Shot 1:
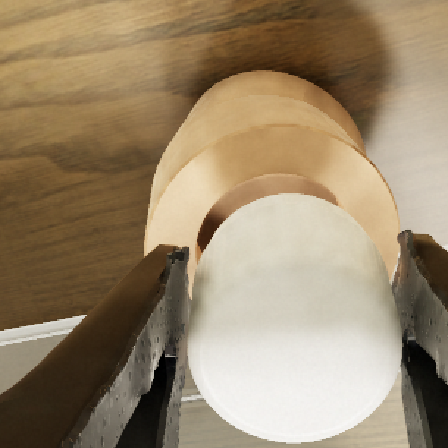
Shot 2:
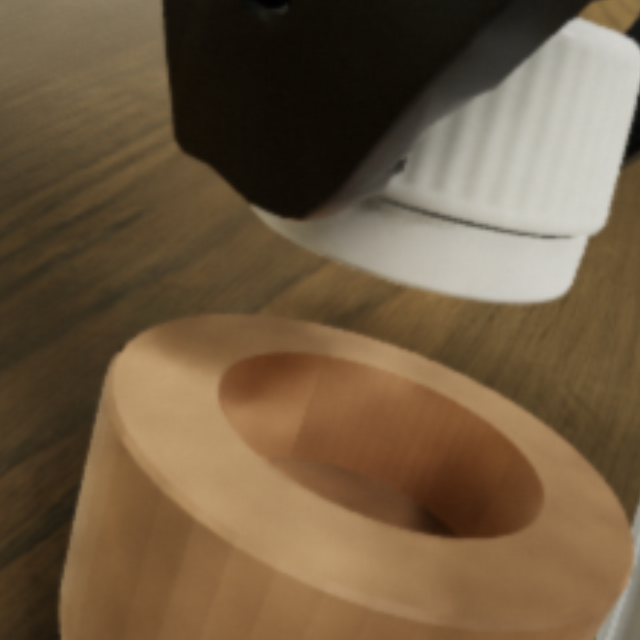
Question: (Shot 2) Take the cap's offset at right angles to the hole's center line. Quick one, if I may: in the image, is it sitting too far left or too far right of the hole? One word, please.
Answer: left
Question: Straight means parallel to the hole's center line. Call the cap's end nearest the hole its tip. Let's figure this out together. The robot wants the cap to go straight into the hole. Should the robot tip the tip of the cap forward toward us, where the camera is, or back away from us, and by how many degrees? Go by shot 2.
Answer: Forward toward us, 7 degrees.
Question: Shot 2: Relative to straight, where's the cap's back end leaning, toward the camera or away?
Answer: It's leaning toward the camera.
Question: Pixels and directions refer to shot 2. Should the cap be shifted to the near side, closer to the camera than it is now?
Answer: Yes
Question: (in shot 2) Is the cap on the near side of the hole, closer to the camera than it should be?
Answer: No
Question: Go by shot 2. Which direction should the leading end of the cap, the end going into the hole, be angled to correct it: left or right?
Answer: left
